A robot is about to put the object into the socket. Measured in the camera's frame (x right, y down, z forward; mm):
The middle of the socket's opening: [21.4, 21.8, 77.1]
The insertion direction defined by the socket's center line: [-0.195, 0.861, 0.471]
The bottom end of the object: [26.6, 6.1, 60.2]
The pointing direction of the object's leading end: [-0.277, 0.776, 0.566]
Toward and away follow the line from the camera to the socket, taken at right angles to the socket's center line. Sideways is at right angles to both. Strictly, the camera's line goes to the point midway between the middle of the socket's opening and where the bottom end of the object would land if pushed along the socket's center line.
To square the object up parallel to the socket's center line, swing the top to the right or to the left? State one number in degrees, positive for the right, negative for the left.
-7.9
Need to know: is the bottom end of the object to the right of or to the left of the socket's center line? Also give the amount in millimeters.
Right, 4.5 mm
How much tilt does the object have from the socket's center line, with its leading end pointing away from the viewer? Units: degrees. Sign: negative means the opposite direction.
3.6
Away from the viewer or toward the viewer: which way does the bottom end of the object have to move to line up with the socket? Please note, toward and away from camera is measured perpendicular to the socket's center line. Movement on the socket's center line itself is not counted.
Away
